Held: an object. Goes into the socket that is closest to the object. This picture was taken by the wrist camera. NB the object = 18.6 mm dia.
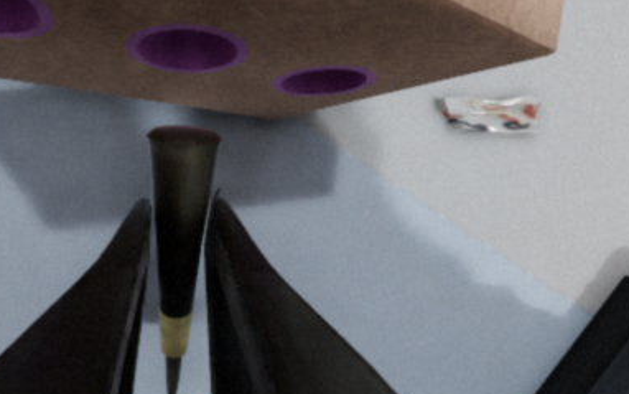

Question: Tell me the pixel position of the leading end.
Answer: (185, 128)

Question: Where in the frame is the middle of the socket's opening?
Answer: (187, 52)

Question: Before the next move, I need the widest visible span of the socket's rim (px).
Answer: 102 px

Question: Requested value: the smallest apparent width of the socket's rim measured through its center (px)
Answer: 40 px

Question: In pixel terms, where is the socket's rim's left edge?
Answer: (136, 50)

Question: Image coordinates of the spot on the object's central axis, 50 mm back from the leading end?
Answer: (176, 295)

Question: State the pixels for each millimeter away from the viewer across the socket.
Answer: 1.6

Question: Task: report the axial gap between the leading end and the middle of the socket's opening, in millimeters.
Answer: 18 mm

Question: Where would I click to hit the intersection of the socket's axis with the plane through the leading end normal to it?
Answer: (184, 128)

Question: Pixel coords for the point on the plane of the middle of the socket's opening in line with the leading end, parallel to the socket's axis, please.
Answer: (187, 51)

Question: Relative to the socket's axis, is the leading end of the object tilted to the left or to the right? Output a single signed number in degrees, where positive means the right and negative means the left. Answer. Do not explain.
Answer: 0.9

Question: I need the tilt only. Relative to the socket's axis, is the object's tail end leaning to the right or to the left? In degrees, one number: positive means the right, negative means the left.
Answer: -0.9

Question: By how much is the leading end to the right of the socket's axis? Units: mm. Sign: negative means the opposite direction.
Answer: 0

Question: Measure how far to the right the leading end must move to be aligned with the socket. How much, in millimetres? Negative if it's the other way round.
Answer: 0

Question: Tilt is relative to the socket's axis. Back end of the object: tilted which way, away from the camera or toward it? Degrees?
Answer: Away from the camera, 18.0°
